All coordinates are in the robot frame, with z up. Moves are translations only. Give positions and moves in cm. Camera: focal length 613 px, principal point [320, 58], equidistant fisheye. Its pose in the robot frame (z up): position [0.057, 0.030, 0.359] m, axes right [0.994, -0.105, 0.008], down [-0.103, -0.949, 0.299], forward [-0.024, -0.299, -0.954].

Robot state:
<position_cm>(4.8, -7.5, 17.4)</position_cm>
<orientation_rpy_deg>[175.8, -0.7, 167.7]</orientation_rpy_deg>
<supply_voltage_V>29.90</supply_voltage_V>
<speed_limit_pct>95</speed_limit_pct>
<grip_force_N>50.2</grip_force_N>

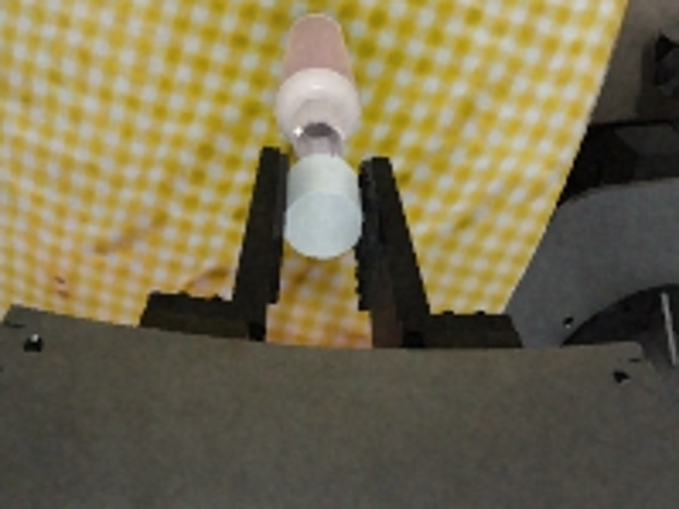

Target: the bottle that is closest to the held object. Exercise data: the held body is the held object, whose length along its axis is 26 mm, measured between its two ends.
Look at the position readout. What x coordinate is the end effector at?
4.8
